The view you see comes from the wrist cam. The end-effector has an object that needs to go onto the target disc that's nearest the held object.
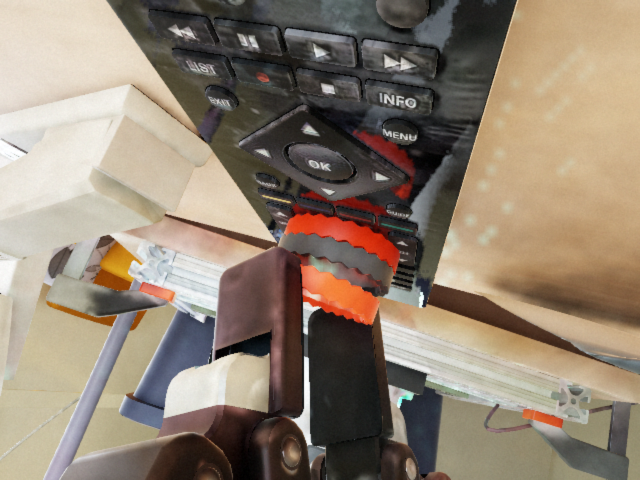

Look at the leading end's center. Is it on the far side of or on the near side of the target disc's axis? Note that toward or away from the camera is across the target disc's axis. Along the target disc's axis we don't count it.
near side
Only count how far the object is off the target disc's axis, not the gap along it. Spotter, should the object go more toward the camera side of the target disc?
No
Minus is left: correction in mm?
2.0 mm
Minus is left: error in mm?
-2.0 mm
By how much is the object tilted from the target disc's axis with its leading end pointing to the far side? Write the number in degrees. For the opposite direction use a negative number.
-4
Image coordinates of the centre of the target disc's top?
(330, 277)
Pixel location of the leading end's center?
(321, 279)
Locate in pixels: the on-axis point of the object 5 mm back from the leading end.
(314, 296)
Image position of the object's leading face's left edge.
(264, 256)
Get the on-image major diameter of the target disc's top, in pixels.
119 px
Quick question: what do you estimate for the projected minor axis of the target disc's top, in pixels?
26 px
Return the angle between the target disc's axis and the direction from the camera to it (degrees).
77 degrees
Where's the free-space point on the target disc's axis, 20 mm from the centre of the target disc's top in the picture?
(307, 347)
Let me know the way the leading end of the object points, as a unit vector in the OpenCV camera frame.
[0.37, -0.91, 0.21]
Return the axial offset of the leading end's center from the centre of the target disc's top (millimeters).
2.3 mm
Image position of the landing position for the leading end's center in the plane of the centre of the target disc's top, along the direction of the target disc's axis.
(324, 270)
